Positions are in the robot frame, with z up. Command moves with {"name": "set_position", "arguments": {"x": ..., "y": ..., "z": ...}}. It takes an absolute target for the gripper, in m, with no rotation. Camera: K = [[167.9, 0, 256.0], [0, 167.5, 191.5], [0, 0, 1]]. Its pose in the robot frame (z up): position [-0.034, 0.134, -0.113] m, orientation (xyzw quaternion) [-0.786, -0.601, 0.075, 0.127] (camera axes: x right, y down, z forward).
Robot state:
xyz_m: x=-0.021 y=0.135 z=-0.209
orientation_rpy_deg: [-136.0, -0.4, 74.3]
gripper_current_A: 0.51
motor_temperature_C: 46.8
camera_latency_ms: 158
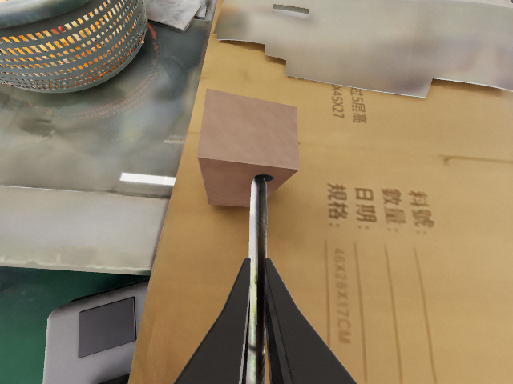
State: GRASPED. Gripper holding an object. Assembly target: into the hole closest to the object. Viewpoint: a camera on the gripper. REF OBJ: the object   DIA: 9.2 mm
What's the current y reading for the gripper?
0.135
